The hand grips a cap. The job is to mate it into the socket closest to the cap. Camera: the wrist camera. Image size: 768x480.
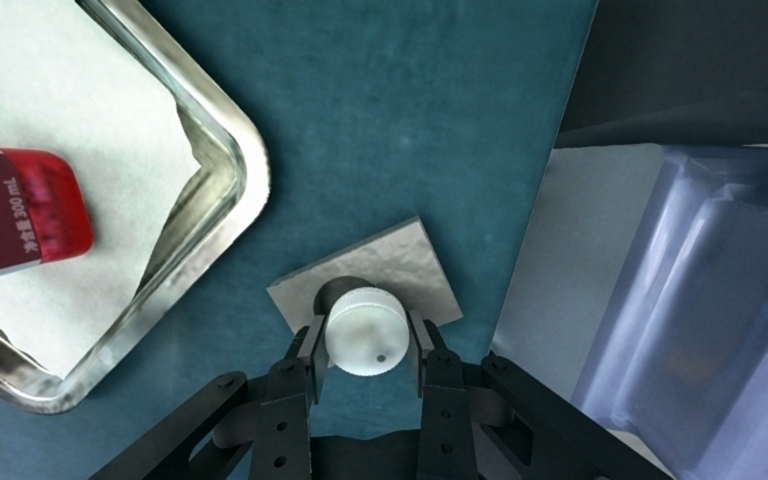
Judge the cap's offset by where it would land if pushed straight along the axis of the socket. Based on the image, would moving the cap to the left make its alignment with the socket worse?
No
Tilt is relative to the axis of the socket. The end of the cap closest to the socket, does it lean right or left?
It leans left.
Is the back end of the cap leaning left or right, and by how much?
Right, 5.8°
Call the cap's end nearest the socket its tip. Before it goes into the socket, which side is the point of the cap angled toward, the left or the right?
It's angled toward the left.
